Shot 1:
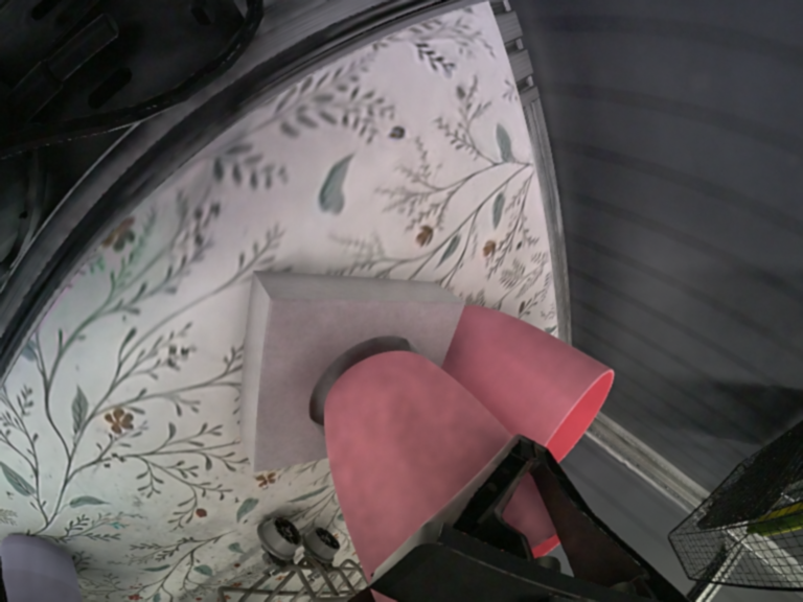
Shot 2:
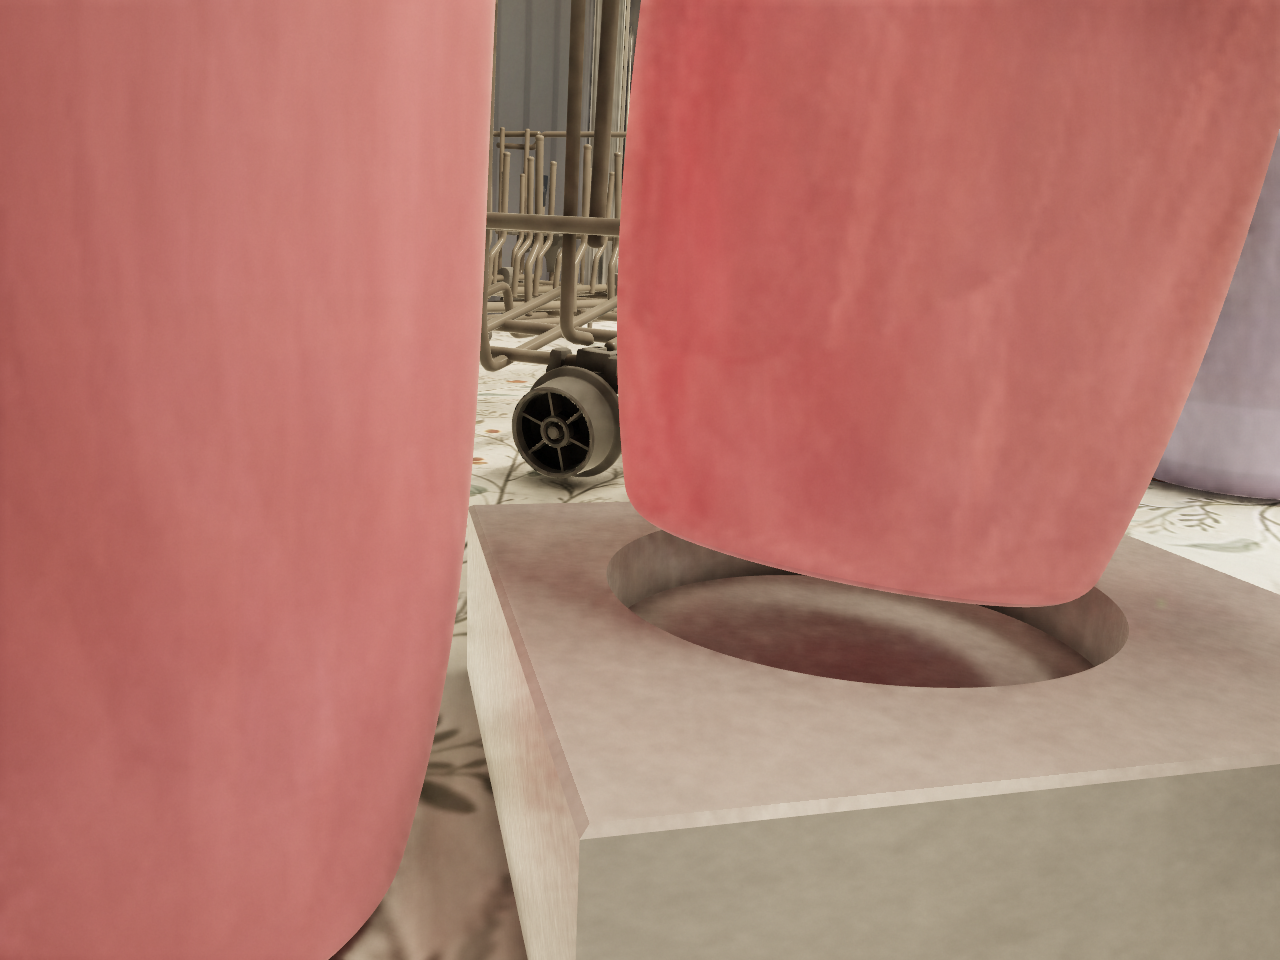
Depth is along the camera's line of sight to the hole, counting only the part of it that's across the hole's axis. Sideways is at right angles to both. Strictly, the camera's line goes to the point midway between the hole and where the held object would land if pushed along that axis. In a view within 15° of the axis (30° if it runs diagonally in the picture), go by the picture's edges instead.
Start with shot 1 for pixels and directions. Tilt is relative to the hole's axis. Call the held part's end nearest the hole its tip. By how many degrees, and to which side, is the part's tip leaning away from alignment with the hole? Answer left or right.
10 degrees, right
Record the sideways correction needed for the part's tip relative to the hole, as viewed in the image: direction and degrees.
Left, 10°
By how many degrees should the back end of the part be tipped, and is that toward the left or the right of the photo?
10°, toward the right.
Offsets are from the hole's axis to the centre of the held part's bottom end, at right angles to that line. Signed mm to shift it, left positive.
3.3 mm
